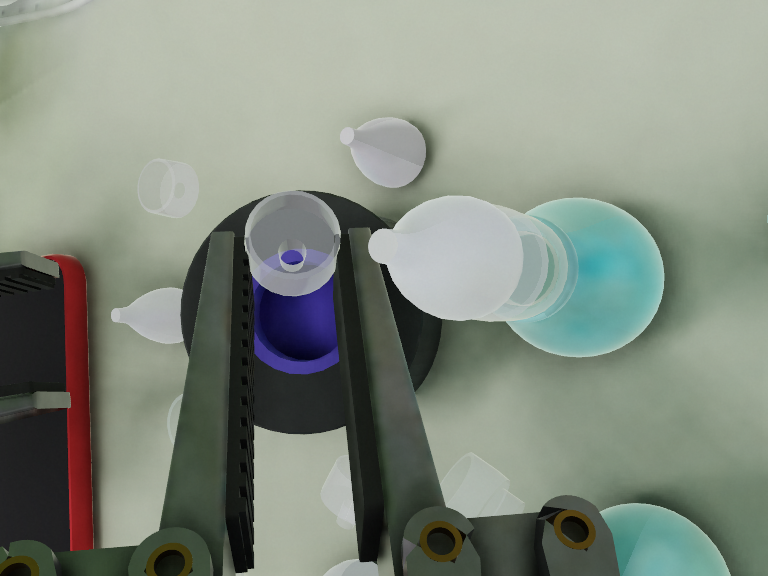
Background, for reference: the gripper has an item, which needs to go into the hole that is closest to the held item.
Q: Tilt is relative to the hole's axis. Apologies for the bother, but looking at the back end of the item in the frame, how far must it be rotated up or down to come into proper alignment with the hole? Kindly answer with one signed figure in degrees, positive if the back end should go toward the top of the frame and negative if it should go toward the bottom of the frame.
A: -13°
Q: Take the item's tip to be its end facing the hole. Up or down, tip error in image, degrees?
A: Down 13°
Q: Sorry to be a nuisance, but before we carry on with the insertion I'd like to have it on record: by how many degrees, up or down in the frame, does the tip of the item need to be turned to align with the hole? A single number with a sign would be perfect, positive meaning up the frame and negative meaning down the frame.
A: +13°
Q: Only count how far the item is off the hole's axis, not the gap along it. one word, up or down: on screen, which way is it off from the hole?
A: up
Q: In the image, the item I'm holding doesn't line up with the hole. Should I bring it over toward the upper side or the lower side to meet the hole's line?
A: lower
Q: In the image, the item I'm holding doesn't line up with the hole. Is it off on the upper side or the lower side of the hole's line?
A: upper
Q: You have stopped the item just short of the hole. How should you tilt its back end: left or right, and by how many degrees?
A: Left, 9°
